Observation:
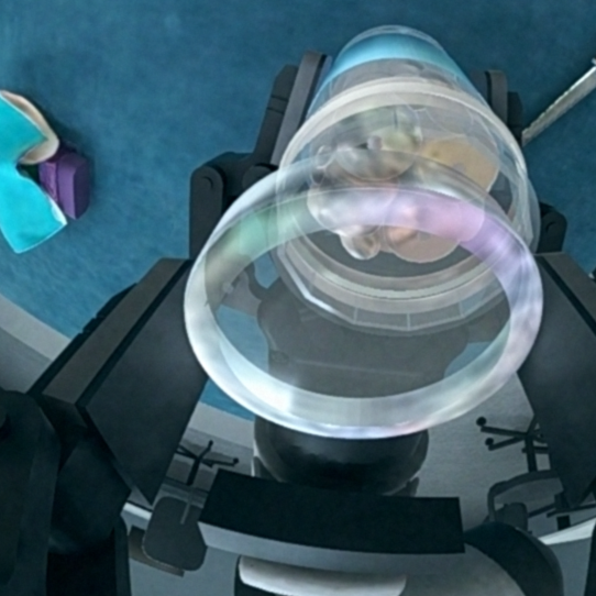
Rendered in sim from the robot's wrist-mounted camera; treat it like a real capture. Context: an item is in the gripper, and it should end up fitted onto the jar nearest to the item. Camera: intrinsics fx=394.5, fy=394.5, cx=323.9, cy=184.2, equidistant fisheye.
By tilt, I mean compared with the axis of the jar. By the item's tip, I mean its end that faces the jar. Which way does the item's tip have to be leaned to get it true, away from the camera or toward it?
Toward

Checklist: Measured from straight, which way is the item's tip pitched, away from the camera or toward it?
The tip is pitched 7° away from the camera.

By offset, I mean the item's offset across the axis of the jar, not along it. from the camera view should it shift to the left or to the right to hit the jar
to the right

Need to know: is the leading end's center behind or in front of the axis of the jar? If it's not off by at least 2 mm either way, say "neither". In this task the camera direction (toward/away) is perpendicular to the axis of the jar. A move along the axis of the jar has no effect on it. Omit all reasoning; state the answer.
behind

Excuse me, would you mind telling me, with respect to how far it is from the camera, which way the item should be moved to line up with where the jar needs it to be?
Nearer the camera

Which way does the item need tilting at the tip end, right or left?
Right

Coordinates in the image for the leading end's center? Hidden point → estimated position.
x=364, y=305

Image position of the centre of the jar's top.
x=409, y=249

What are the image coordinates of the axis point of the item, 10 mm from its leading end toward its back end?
x=365, y=348

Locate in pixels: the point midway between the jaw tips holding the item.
x=364, y=316

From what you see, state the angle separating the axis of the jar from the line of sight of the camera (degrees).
40

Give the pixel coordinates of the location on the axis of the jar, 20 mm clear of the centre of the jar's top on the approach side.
x=411, y=336

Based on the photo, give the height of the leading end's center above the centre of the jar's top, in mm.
11

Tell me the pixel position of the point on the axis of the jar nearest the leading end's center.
x=410, y=293

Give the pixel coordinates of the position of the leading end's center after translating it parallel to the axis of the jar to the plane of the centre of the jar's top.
x=367, y=262

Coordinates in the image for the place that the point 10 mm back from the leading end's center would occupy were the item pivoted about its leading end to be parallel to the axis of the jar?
x=359, y=353
